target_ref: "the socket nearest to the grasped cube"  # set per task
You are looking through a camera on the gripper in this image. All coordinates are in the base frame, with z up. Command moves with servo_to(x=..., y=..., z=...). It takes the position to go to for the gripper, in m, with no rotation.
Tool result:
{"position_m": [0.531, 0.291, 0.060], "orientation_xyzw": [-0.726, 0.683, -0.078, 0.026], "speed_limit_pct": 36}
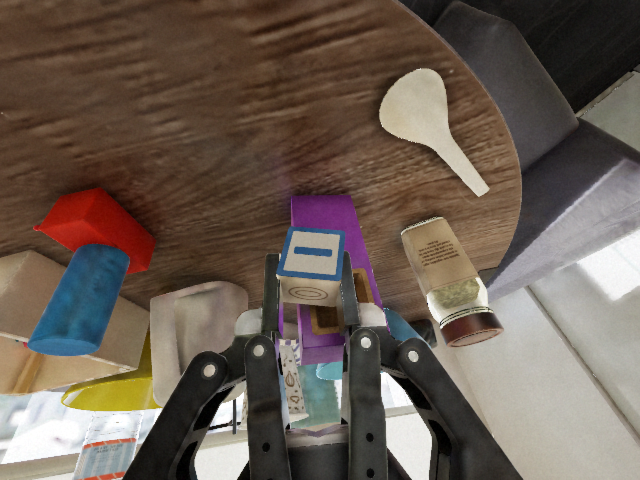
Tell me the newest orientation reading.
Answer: [-0.726, 0.683, -0.078, 0.026]
